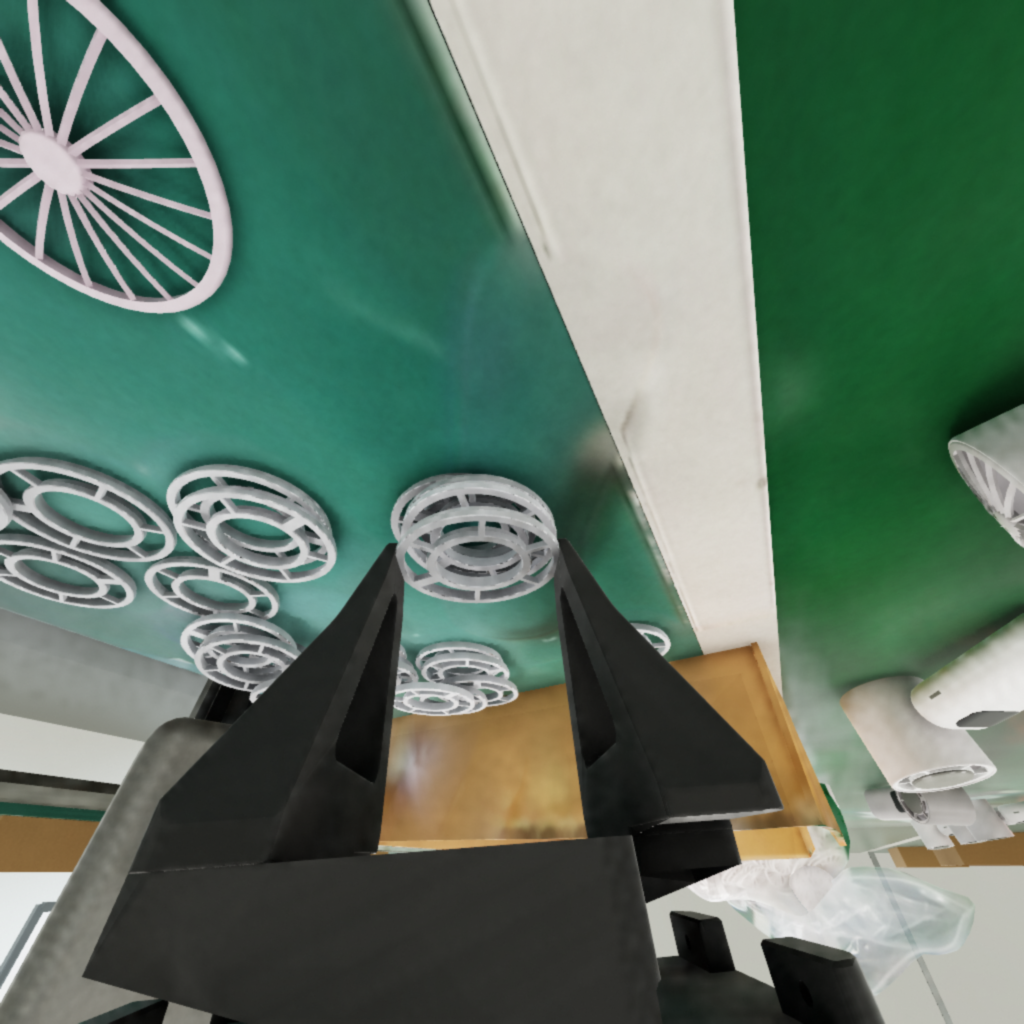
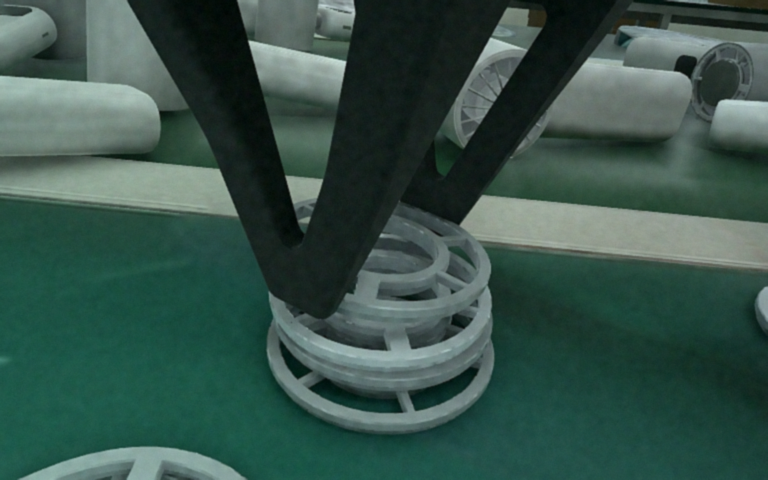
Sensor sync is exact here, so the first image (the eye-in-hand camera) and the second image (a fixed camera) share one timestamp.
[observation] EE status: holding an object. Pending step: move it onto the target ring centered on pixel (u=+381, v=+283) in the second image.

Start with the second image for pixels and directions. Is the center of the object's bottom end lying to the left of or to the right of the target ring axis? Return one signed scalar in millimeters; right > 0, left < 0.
-1.8
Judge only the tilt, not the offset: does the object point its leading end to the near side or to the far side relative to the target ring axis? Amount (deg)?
1 degree to the near side
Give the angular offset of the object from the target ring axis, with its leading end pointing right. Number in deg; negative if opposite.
-5
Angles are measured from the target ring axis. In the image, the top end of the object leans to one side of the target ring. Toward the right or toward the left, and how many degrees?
Toward the right, 5°
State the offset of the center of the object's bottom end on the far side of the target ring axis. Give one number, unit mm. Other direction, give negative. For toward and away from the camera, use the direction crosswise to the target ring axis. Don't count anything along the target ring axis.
+1.5
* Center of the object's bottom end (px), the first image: (479, 554)
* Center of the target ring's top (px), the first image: (479, 544)
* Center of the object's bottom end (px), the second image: (376, 258)
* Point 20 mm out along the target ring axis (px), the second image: (388, 207)
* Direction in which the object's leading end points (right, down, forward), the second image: [-0.16, 0.87, 0.46]
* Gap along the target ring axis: 6.0 mm
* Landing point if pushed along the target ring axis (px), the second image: (374, 279)
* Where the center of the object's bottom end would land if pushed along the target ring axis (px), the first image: (480, 540)
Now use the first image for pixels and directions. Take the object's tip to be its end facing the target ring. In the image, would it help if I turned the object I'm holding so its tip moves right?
Yes
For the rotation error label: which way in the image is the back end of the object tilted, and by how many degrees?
Right, 4°
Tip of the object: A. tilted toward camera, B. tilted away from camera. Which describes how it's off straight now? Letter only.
A
